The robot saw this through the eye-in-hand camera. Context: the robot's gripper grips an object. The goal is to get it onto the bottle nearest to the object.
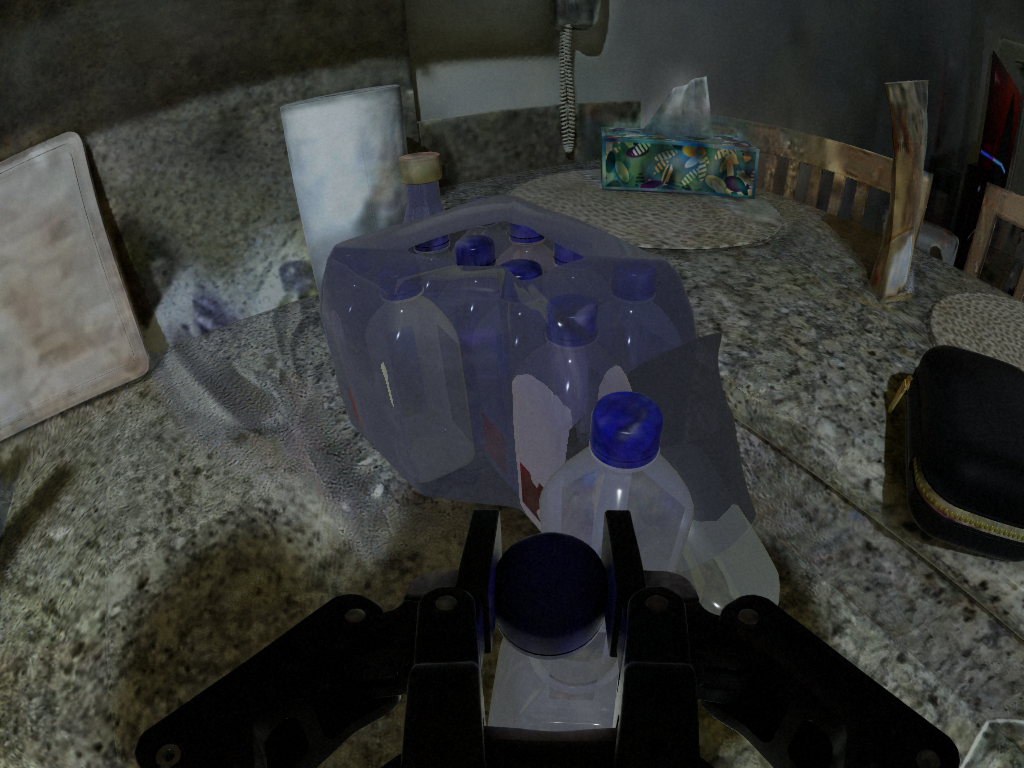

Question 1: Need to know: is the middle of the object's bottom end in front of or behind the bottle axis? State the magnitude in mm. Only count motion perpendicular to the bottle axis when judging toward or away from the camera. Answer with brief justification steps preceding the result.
Leading end at (549, 609), bottle at (580, 621)
Gap along the axis ≈ 6.8 mm
Pushed straight on, it lands at (549, 620)
Its miss has a component of 0.1 px away from the viewer
Scale that way ≈ 2.95 px/mm
Offset = 0.1 / 2.95 = 0.0 mm
=> 0.0 mm
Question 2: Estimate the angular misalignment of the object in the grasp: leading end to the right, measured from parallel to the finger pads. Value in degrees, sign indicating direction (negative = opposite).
1
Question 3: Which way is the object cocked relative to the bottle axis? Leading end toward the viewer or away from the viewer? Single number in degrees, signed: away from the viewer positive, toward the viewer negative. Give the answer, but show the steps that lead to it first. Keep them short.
Leading end at (549, 609)
20 mm back along its center line: (549, 577)
If it were straight, that would be at (550, 570)
The difference has a component of 6.7 px toward the viewer
At about 3.3 px/mm, that's 6.7 / 3.3 = 2.0 mm
Its upper end leans asin(2.0 / 20) = 6° that way, so its leading end points away from the viewer
=> 6
